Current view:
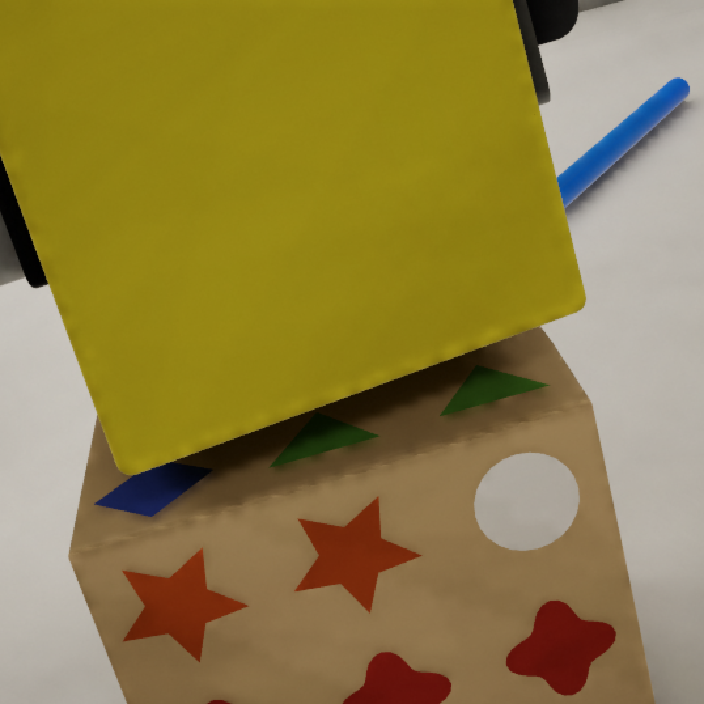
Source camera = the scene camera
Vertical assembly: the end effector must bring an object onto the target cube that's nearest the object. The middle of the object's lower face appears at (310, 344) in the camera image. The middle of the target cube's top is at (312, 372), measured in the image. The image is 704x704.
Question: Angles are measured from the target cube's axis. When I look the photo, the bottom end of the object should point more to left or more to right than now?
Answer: left

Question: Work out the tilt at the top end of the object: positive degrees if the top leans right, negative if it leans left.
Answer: -2°

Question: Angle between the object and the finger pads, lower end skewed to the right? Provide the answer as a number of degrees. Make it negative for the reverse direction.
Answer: 0

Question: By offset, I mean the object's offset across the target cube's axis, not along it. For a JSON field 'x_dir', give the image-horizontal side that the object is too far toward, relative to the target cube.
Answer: right

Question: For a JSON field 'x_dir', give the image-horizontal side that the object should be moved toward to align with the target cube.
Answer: left

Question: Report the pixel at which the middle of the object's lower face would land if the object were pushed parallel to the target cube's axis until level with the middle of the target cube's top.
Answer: (318, 373)

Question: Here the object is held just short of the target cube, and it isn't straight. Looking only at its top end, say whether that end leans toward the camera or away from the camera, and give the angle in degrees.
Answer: Away from the camera, 6°

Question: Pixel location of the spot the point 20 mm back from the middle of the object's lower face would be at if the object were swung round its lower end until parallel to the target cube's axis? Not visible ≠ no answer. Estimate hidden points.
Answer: (263, 179)

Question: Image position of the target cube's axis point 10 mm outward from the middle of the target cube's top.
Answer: (289, 294)

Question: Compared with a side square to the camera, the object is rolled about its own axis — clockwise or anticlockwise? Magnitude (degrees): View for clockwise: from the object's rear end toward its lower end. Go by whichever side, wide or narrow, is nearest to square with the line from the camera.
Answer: 9° anticlockwise

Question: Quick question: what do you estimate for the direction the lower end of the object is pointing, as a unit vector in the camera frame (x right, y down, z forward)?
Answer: [0.28, 0.92, 0.29]

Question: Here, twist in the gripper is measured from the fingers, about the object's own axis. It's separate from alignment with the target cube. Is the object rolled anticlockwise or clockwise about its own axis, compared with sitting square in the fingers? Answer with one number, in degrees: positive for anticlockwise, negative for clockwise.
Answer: 10

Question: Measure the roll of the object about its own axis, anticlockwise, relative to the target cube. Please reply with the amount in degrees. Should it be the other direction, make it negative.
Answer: 11

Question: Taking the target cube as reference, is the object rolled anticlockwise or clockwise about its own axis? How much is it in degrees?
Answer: 11° anticlockwise

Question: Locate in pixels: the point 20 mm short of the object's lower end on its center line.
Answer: (257, 177)

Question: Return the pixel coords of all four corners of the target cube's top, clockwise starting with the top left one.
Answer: (104, 353), (489, 247), (601, 398), (63, 547)

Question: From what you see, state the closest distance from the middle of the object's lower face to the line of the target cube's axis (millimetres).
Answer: 1

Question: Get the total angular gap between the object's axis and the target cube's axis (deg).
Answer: 6
